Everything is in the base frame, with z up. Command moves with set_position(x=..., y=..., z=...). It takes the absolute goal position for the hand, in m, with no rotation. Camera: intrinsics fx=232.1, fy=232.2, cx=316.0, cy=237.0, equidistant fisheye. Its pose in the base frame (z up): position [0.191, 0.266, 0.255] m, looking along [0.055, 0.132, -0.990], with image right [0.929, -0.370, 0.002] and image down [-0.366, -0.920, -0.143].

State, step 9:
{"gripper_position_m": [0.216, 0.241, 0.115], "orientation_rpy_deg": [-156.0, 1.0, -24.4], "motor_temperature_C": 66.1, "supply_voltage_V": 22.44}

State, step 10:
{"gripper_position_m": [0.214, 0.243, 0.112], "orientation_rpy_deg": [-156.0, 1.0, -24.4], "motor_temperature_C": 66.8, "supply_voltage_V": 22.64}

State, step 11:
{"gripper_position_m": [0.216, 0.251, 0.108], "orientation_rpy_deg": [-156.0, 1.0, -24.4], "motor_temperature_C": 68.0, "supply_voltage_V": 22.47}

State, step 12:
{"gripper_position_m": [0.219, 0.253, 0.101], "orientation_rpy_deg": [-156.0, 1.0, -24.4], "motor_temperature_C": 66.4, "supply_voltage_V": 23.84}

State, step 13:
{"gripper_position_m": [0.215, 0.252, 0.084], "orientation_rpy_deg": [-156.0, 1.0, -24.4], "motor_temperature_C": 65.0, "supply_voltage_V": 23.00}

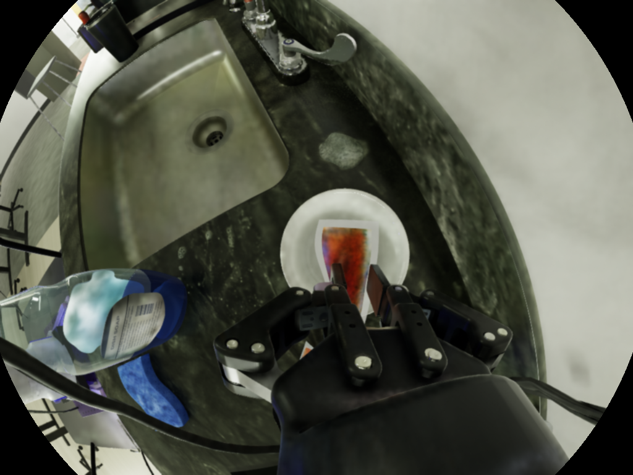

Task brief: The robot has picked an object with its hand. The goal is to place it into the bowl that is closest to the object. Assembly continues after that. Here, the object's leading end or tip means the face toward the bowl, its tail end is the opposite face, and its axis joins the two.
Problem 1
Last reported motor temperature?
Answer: 65.0 C
